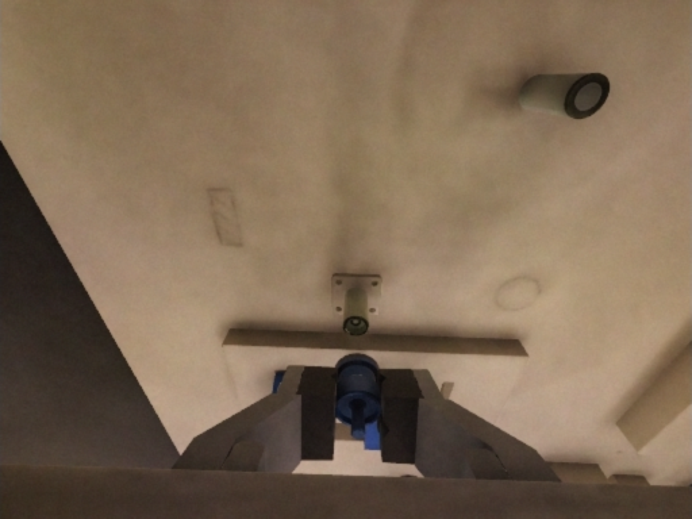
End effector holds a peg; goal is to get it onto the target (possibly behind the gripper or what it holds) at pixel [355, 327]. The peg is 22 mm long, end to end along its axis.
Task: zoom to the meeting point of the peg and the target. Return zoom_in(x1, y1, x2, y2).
zoom_in(220, 290, 440, 510)
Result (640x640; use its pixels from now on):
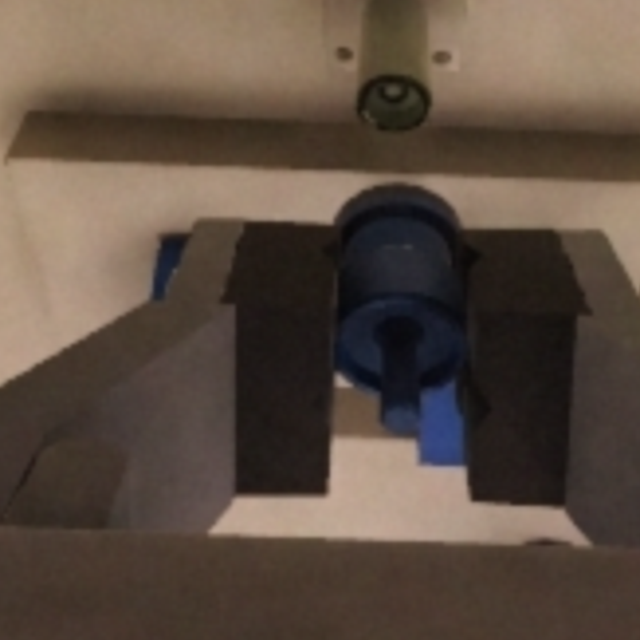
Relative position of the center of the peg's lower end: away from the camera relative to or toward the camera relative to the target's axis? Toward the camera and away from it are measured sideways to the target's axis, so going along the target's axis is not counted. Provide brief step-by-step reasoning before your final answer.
Leading end at (396, 234), target at (393, 106)
Gap along the axis ≈ 6.5 mm
Pushed straight on, it lands at (396, 185)
Its miss has a component of 79.2 px away from the camera
Scale that way ≈ 6.29 px/mm
Offset = 79.2 / 6.29 = 12.6 mm
=> away
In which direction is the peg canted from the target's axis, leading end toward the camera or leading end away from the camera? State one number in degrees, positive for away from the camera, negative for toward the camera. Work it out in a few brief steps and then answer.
If it were straight, the peg would be seen about 53° from end-on
It's seen about 42° from end-on
Its back end leans 53 - 42 = 11° toward the camera, so its leading end points away from the camera
=> 11
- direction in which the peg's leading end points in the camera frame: [0.02, -0.36, 0.93]
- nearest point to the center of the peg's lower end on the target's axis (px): (393, 153)
